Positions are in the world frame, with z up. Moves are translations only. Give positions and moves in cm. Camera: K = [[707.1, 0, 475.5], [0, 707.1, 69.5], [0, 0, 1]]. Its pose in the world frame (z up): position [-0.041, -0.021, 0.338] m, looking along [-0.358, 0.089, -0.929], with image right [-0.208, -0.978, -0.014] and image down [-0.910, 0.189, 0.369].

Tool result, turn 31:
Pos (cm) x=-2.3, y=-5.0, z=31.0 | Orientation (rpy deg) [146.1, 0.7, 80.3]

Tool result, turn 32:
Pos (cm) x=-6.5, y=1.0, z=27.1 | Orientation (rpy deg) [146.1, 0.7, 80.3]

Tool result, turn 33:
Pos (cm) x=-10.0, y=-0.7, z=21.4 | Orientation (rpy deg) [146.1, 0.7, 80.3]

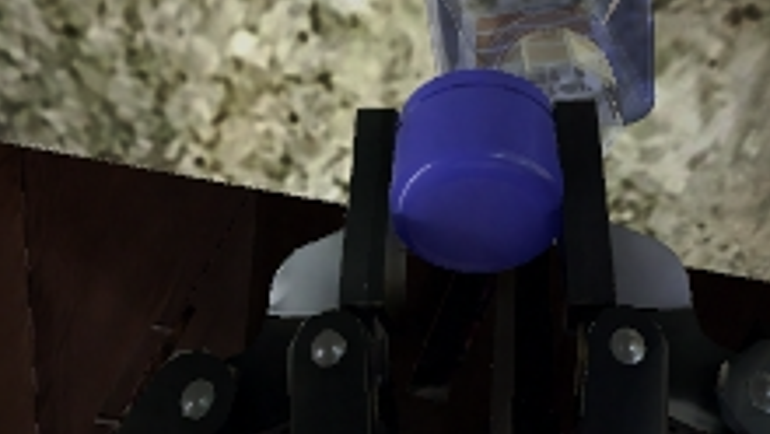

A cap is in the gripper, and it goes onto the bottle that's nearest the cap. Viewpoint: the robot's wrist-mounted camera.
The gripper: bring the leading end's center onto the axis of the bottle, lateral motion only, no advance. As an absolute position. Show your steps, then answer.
Now at x=-10.0, y=-0.7, z=21.4
Move by x=-0.3, y=-1.6, z=0.0
x: -10.0 - 0.3 = -10.3
y: -0.7 - 1.6 = -2.3
z: 21.4 + 0.0 = 21.4
=> x=-10.3, y=-2.3, z=21.4
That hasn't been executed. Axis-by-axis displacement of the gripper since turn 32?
x=-3.5, y=-1.7, z=-5.7
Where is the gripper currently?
x=-10.0, y=-0.7, z=21.4
